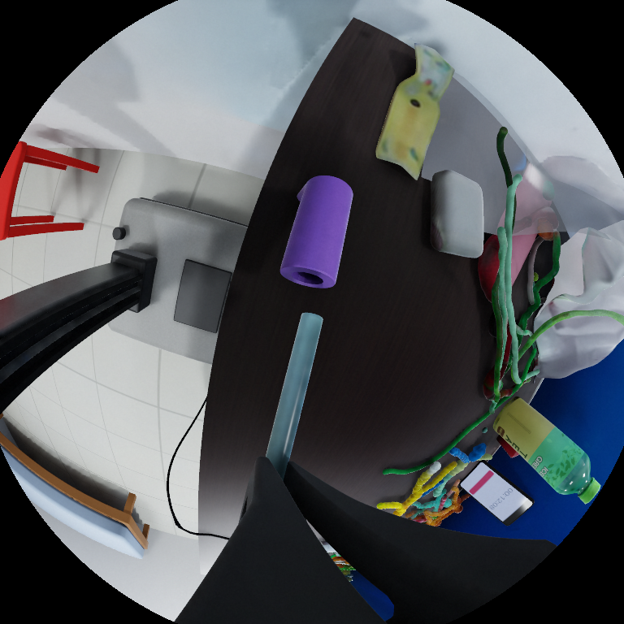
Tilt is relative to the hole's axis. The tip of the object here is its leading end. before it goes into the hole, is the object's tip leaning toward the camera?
no
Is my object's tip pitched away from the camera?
Yes.
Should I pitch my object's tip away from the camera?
No.
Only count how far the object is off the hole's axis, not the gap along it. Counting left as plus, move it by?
5 mm
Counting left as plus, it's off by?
-5 mm
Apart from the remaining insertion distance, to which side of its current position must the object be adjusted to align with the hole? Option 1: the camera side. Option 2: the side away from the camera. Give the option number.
1
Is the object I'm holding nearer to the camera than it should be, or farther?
It's farther than it should be.
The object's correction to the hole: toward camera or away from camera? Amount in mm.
Toward camera, 2 mm.
